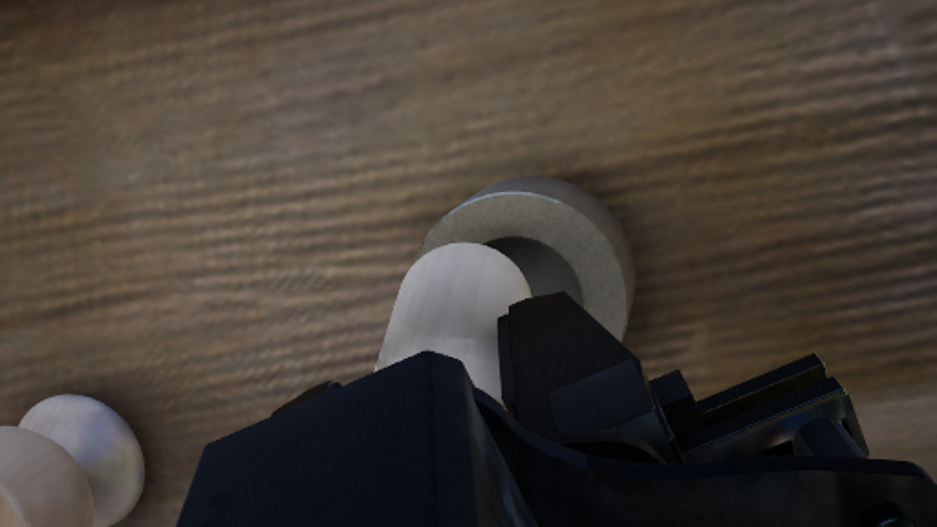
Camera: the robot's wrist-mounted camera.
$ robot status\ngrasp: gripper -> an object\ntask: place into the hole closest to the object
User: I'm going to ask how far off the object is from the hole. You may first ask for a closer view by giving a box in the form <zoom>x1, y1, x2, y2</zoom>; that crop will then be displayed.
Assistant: <zoom>310, 147, 690, 527</zoom>
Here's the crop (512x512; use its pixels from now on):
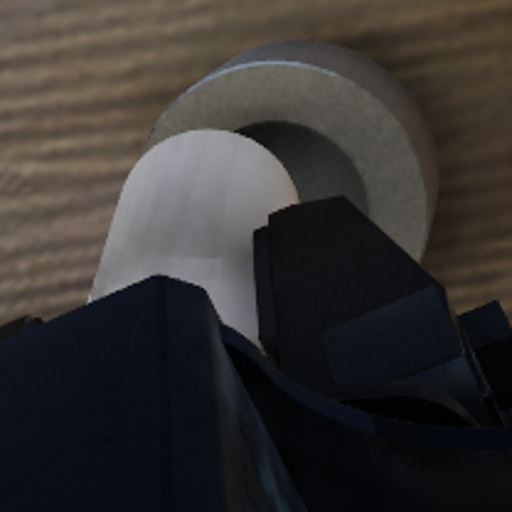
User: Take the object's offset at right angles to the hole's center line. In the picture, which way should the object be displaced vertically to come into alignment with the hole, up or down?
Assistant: Down
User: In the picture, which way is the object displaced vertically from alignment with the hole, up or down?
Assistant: Up
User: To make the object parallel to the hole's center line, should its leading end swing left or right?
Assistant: right
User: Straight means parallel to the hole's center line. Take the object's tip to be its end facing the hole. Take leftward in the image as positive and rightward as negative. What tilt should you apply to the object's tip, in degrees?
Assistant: -11.2°
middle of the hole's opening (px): (277, 210)
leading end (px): (209, 218)
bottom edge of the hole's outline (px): (276, 298)
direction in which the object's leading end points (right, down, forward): [0.01, -0.23, 0.97]
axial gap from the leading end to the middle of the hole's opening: 17 mm
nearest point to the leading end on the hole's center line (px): (260, 235)
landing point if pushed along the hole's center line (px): (229, 194)
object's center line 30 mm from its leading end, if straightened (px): (165, 269)
